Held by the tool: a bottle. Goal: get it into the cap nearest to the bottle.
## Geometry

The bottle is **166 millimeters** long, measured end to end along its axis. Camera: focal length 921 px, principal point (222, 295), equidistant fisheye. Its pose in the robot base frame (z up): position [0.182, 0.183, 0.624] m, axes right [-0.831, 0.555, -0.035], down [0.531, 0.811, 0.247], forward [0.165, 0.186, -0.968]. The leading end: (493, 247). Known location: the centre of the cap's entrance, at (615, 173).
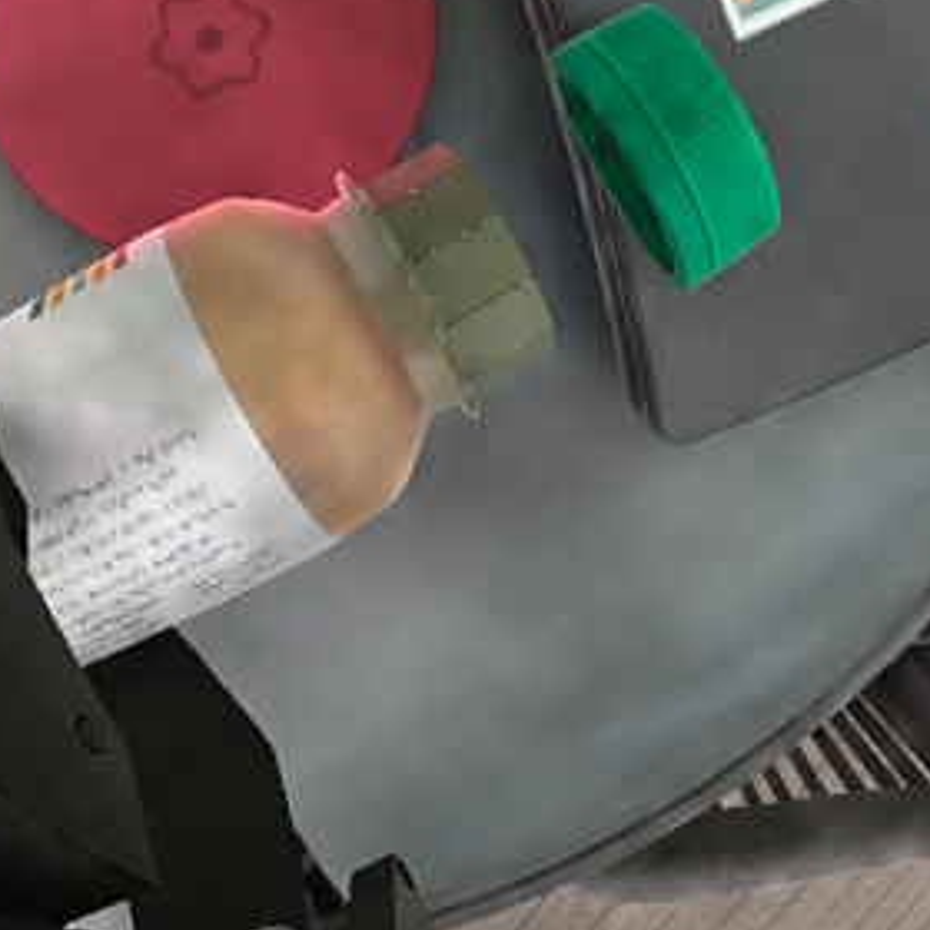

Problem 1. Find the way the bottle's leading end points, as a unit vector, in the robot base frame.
[-1.00, 0.06, -0.04]

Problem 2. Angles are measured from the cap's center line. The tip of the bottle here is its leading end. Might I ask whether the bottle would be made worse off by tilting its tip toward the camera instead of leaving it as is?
No

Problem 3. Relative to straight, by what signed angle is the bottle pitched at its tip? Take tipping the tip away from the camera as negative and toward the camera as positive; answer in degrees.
-10°

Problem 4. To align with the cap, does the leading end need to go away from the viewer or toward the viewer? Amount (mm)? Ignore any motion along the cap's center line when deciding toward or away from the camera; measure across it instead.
Unclear from this view: somewhere between 9.0 mm toward and 7.0 mm away. A closer look or another angle would help.

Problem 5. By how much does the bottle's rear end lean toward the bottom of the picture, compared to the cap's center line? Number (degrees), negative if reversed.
0

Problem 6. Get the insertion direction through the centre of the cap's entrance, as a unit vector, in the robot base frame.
[-0.99, 0.00, 0.13]

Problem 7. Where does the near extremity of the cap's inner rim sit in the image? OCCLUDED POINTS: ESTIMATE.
(630, 164)

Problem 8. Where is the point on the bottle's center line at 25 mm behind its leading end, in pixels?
(345, 332)

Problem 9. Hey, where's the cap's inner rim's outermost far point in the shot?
(603, 181)

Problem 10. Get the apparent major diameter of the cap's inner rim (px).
231

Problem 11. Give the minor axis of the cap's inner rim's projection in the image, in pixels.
31

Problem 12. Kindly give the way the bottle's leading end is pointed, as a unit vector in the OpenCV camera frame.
[0.86, -0.49, -0.12]

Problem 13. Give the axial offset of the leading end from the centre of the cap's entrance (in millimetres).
21.5

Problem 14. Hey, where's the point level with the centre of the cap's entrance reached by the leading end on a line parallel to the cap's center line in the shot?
(618, 172)

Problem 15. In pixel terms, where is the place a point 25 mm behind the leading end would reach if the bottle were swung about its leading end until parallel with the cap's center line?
(349, 330)
